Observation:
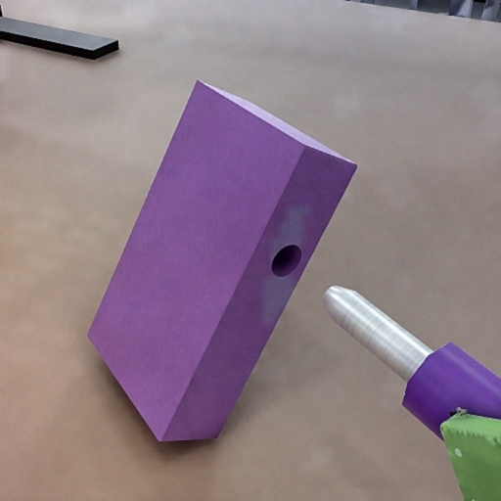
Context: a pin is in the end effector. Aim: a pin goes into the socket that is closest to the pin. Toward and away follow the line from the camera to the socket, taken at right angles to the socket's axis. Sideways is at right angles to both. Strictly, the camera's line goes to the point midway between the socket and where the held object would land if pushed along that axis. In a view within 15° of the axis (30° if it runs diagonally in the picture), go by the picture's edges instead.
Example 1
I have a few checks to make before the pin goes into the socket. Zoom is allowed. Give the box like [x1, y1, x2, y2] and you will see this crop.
[240, 160, 490, 410]
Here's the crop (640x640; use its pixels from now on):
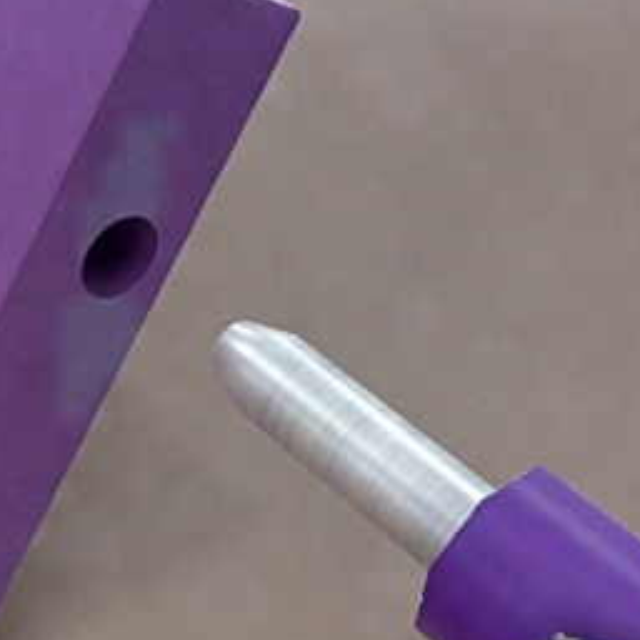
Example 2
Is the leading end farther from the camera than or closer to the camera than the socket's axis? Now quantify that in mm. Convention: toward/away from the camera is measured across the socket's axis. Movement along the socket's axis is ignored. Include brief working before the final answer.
Leading end at (231, 343), socket at (119, 257)
Gap along the axis ≈ 21.4 mm
Pushed straight in, it lands at (114, 247)
Its miss has a component of 11.1 px closer to the camera
Scale that way ≈ 5.59 px/mm
Offset = 11.1 / 5.59 = 2.0 mm
So: 2.0 mm closer
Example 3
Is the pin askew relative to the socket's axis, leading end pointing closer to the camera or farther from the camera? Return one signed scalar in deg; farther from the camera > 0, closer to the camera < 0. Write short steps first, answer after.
Leading end at (231, 343)
30 mm back along its center line: (439, 512)
If it were straight, that would be at (429, 507)
The difference has a component of 11.1 px farther from the camera
At about 4.97 px/mm, that's 11.1 / 4.97 = 2.2 mm
Its rear end leans asin(2.2 / 30) = 4° that way, so its leading end points closer to the camera
So: -4
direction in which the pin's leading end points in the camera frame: [-0.60, -0.50, 0.63]
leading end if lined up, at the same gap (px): (236, 354)
